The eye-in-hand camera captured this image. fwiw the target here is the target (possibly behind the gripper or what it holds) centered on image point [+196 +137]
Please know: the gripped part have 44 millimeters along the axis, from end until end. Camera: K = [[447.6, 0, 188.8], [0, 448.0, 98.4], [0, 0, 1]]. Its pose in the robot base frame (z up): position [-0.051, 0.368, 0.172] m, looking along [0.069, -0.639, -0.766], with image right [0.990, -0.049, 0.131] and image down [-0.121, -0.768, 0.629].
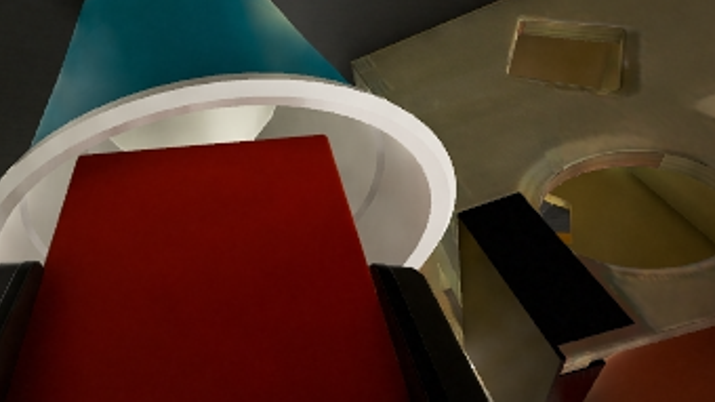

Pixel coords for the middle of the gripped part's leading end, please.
(212, 220)
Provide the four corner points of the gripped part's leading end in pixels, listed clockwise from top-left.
(76, 152), (327, 131), (319, 273), (131, 283)
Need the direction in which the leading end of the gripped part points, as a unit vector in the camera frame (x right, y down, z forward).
[0.03, -0.62, 0.79]
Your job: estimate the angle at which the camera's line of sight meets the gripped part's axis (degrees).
53 degrees
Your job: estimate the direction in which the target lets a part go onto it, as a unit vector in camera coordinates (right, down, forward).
[-0.13, -0.63, 0.77]
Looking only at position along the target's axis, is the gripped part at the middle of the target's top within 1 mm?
no
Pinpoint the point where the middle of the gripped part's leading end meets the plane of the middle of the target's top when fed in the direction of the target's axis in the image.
(188, 104)
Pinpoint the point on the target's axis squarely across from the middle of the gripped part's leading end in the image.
(219, 253)
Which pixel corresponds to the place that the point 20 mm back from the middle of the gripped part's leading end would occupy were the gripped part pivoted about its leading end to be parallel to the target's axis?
(232, 319)
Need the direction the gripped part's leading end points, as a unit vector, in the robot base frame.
[0.16, -0.03, -0.99]
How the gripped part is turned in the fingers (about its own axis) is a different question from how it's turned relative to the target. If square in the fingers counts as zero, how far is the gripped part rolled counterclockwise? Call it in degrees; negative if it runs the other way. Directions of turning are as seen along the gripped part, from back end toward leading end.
+6
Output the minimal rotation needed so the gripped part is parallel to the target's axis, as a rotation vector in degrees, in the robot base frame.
[2, 9, 0]
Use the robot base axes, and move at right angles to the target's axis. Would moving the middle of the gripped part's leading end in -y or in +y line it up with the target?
-y
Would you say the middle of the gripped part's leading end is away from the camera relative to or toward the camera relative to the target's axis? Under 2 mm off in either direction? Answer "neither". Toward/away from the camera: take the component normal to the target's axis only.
toward
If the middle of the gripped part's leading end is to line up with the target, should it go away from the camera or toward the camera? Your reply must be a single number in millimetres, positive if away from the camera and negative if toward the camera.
+12.5
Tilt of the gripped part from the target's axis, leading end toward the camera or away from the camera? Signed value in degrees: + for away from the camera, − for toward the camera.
+3
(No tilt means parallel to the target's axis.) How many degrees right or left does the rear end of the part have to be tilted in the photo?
9° right.
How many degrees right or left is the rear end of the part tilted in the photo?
9° left.
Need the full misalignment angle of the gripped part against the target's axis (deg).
9 degrees
